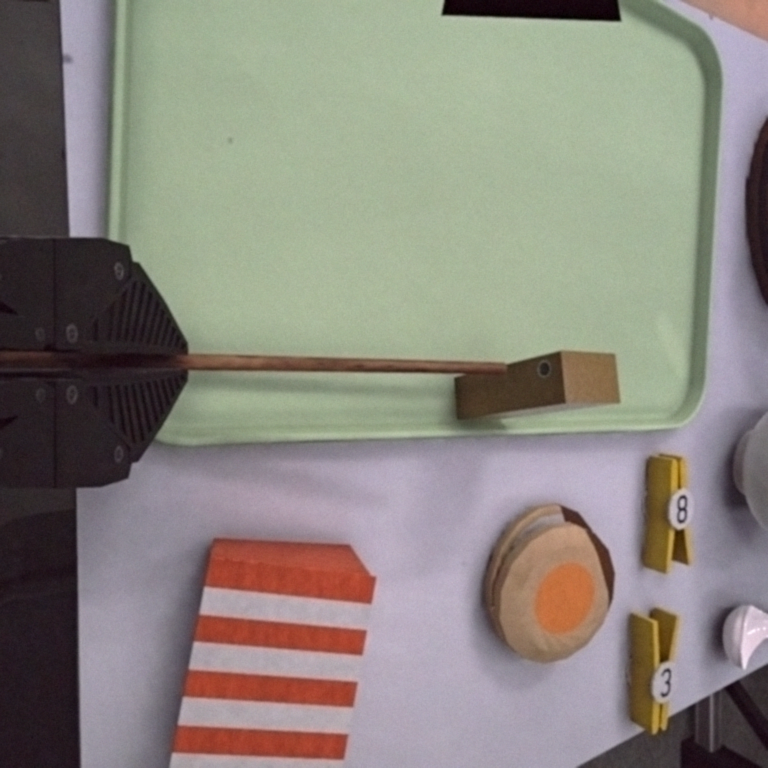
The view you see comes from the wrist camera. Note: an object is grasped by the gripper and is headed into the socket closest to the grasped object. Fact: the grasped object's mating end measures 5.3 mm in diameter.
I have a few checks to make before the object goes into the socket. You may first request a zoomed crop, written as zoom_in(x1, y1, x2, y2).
zoom_in(430, 290, 590, 450)
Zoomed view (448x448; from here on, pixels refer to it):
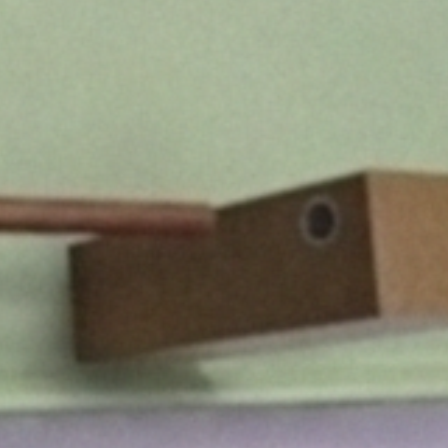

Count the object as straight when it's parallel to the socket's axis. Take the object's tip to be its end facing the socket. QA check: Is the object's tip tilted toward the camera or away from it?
The tip is tilted 13° toward the camera.

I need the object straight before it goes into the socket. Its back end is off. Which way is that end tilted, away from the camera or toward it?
Away from the camera.

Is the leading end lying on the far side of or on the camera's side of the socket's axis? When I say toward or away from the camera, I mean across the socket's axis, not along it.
far side

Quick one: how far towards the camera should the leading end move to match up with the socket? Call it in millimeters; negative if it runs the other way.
8.2

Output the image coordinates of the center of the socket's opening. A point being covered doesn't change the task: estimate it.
(320, 220)

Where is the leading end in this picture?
(209, 219)

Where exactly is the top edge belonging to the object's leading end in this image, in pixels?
(209, 202)

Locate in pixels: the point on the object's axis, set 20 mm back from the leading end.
(88, 216)

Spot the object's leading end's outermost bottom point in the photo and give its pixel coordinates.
(208, 236)

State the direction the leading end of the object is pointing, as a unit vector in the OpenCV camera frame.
[0.95, 0.01, 0.30]

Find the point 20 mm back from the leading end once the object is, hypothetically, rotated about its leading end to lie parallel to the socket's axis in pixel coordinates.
(104, 215)

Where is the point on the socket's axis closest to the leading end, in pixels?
(247, 218)

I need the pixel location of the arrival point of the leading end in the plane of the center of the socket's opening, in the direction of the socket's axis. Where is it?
(280, 222)
